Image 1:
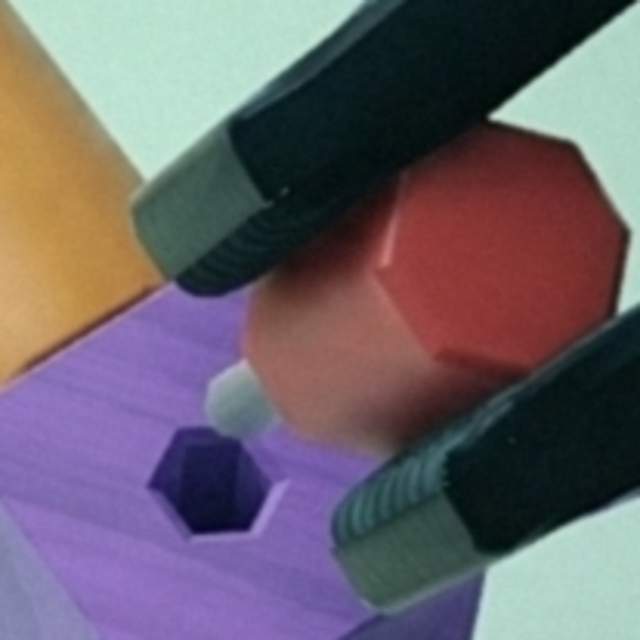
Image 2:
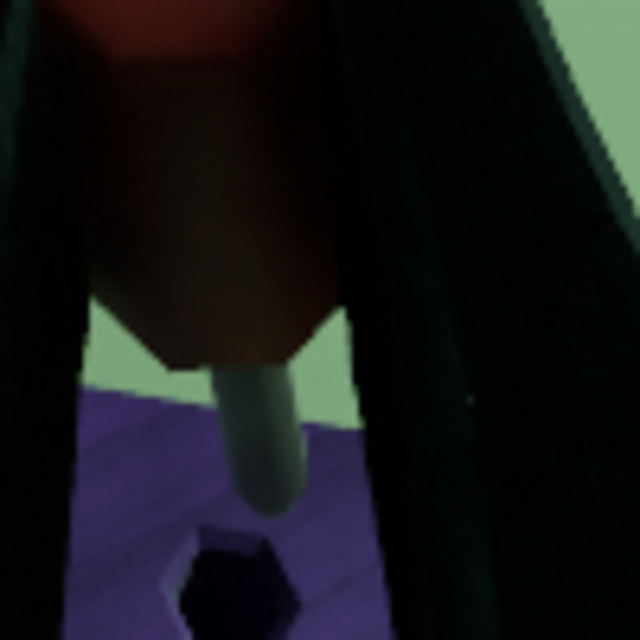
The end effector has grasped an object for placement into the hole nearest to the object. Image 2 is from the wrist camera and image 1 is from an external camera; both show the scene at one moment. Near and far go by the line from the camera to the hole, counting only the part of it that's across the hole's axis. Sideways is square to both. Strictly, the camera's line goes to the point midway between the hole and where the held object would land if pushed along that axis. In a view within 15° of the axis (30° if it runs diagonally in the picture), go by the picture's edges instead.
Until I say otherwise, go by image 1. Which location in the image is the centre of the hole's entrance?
(217, 484)

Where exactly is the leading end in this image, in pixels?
(225, 413)

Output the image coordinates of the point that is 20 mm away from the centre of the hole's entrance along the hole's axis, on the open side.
(234, 338)

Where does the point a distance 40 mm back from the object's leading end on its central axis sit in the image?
(456, 277)

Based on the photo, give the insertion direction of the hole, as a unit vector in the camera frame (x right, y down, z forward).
[0.01, 0.39, 0.92]

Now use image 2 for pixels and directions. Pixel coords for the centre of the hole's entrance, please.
(230, 593)

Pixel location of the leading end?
(274, 499)

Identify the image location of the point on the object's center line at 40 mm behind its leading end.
(190, 41)

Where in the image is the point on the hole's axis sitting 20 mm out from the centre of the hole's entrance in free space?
(320, 382)

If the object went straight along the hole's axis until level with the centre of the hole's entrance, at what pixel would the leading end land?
(233, 596)

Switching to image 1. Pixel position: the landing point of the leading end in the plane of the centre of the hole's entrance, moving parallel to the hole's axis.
(217, 481)

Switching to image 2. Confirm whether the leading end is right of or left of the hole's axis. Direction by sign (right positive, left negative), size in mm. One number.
0

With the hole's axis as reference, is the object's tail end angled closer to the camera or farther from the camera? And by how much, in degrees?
closer, 12°

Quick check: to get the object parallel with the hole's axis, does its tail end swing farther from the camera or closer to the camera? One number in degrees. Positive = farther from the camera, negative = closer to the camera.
12

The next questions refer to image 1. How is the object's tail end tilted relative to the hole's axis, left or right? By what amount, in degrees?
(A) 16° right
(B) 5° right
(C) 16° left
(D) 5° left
A

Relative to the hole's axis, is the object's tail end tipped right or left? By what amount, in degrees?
right, 16°
